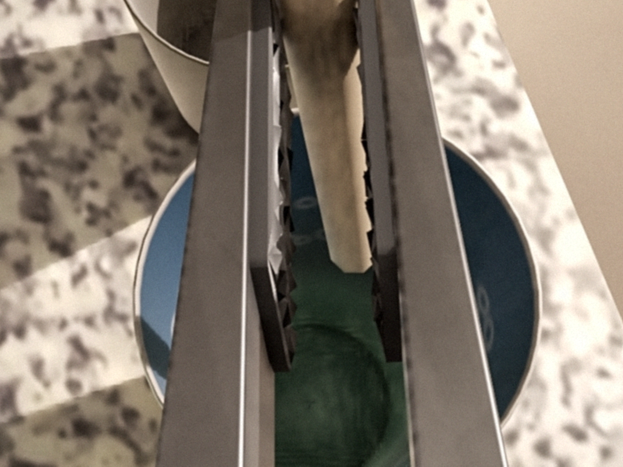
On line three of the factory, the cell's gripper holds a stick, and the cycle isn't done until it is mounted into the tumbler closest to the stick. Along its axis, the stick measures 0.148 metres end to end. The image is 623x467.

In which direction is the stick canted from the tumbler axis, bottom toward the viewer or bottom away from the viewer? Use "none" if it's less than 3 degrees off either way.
none
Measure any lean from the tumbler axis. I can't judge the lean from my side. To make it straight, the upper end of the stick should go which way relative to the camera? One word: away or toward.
away
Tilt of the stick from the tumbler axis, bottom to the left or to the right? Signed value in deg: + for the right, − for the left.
6.6
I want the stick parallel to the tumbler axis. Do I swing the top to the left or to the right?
Right
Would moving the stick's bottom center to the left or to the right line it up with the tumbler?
Left
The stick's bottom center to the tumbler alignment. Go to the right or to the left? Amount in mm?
1 mm left
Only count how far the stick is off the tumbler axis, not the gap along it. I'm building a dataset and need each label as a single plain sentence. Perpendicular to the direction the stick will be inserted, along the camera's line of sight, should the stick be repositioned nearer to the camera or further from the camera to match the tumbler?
It should be repositioned nearer to the camera.
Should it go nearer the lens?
Yes
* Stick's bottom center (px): (354, 250)
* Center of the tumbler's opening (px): (339, 291)
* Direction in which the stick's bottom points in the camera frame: [0.05, 0.41, 0.91]
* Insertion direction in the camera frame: [-0.07, 0.42, 0.91]
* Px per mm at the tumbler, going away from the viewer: 4.5
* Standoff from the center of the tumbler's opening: 2 mm
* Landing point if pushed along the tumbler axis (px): (353, 252)
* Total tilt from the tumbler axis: 6.9 degrees
